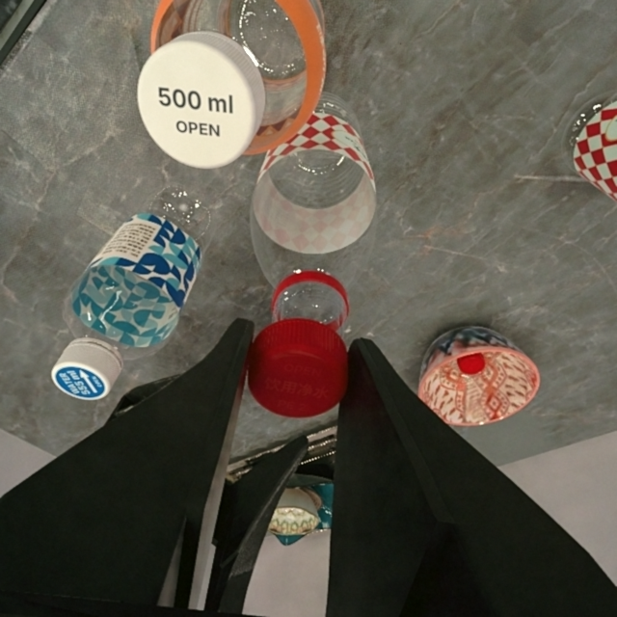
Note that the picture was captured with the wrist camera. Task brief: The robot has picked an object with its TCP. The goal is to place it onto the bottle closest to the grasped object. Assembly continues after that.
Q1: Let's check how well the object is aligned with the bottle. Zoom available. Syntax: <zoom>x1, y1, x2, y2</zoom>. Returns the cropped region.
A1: <zoom>180, 180, 420, 420</zoom>
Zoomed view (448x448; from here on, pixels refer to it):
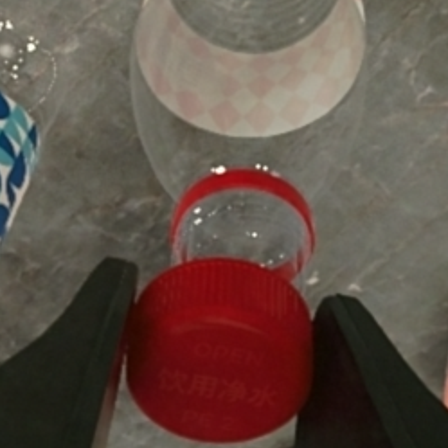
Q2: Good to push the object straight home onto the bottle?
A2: No. Swing the object's rear end 4° away from the viewer, pivoting on its leading end. Move the object 3 mm to the right and 8 mm away from the viewer. Then push it straight on.
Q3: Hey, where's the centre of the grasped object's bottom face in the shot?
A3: (221, 329)
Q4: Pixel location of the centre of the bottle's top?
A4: (240, 283)
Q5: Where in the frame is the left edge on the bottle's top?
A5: (174, 280)
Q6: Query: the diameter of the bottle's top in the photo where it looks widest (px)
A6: 129 px
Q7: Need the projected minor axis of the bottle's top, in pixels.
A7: 95 px
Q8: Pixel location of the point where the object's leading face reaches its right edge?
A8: (311, 333)
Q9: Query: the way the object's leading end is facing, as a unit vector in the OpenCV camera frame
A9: [0.02, -0.58, 0.82]
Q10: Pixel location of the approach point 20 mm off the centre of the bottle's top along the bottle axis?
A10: (237, 365)
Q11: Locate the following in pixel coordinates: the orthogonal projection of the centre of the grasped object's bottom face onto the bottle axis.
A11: (237, 362)
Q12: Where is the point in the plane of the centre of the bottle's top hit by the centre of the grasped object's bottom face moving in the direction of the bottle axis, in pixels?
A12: (226, 251)
